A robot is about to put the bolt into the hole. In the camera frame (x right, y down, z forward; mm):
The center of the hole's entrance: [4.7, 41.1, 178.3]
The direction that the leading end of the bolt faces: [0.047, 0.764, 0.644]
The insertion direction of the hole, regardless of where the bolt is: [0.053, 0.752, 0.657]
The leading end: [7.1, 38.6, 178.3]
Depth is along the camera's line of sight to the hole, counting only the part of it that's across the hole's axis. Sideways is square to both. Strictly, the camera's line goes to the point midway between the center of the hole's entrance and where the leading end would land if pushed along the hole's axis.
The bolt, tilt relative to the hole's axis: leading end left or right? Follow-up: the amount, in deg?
0 degrees
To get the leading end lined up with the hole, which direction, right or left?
Left
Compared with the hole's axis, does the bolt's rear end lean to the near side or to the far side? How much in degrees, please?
Far side, 1 degree
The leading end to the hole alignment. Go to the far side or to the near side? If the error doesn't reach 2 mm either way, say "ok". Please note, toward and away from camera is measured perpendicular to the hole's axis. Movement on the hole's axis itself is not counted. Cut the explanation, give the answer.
ok
